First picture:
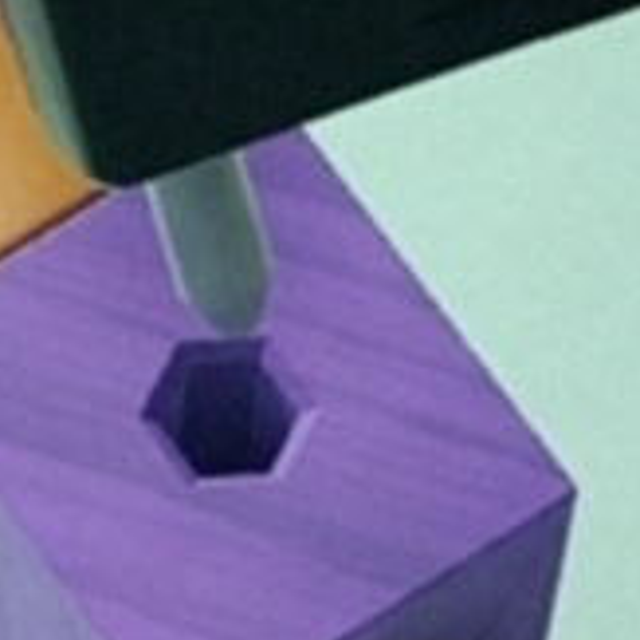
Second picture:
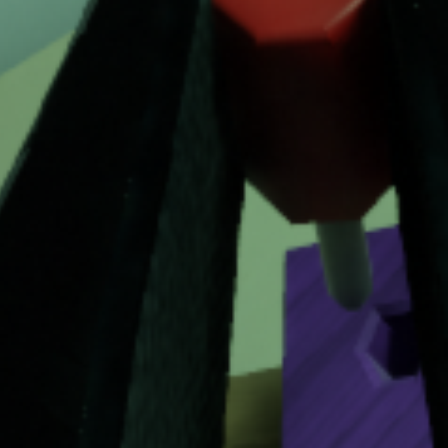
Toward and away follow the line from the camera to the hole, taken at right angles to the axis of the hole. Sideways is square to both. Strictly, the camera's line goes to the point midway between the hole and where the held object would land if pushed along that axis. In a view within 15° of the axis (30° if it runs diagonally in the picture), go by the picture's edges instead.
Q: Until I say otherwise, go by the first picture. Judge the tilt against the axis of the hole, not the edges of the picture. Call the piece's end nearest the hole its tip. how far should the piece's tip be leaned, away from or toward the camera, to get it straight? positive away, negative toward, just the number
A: +13.6°
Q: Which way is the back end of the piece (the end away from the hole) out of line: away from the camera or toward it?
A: Away from the camera
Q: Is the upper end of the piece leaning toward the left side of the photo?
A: Yes
